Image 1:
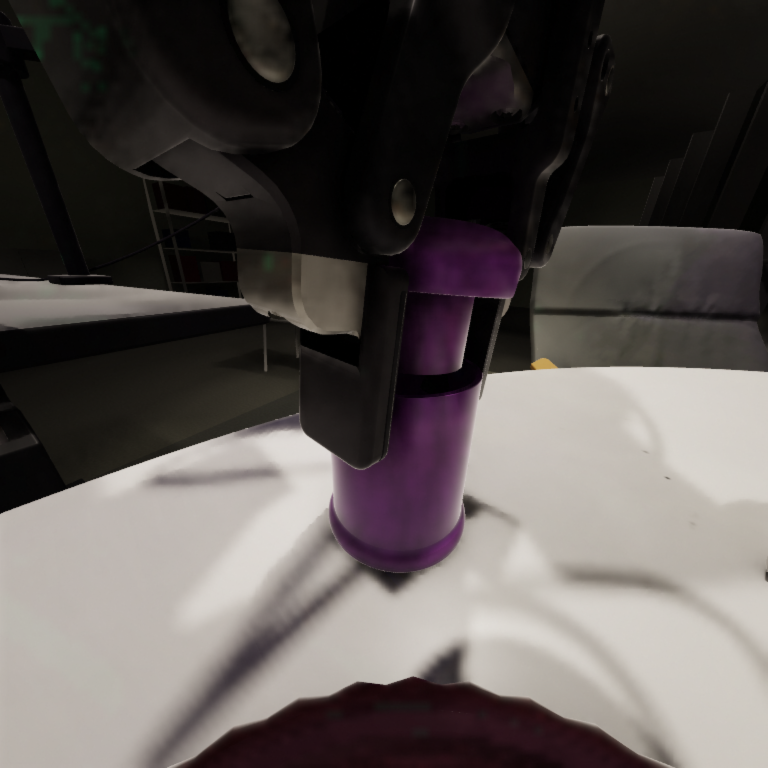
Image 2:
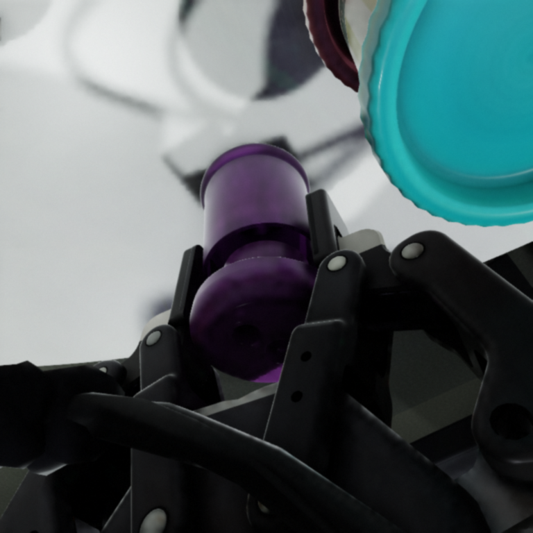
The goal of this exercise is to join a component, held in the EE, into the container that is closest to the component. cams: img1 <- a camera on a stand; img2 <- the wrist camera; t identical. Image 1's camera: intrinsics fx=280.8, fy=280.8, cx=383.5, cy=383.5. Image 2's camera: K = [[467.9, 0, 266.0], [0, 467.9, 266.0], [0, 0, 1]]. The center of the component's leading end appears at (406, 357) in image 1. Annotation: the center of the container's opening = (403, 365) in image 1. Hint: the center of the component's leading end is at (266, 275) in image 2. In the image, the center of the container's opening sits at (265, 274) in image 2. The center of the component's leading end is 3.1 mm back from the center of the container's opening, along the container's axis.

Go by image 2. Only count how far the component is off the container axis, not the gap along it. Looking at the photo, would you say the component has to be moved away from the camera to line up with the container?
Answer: Yes
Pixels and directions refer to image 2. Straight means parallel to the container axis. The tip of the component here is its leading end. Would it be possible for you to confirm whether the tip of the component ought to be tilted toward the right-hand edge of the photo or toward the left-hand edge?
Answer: It ought to be tilted toward the left-hand edge.
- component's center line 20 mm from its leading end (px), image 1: (415, 277)
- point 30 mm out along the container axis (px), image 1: (408, 246)
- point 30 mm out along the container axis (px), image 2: (274, 341)
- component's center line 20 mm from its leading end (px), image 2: (267, 319)
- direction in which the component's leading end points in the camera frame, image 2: [-0.02, -0.65, 0.76]
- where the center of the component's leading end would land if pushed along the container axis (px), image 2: (266, 269)
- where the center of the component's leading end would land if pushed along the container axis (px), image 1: (406, 368)
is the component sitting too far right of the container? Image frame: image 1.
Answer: yes
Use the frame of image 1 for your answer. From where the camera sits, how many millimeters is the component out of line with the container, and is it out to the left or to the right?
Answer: 0.9 mm, to the right
